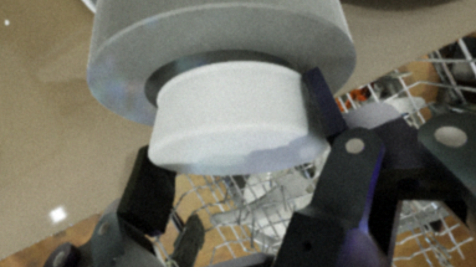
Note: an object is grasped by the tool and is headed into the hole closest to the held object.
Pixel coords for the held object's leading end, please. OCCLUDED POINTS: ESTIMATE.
(233, 98)

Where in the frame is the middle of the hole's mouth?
(222, 92)

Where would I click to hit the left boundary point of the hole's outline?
(147, 99)

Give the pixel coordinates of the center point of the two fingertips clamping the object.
(230, 111)

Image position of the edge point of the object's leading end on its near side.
(231, 58)

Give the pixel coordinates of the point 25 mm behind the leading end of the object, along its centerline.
(236, 150)

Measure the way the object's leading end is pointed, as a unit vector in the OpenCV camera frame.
[-0.04, -0.89, 0.45]

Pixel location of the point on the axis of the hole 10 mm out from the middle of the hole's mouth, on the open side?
(223, 112)

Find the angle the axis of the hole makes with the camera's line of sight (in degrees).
64°

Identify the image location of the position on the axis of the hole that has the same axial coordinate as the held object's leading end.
(222, 102)

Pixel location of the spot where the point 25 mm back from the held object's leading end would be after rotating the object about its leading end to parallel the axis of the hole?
(238, 151)

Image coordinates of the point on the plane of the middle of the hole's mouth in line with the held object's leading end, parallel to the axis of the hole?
(232, 88)

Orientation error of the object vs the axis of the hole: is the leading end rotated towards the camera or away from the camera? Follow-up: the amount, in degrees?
Away, 1°

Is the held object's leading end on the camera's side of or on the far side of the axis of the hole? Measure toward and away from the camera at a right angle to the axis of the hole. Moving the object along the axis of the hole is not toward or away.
Camera's side

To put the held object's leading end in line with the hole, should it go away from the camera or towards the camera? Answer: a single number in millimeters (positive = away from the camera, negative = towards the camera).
+4

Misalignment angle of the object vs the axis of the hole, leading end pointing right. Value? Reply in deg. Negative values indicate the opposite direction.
+1
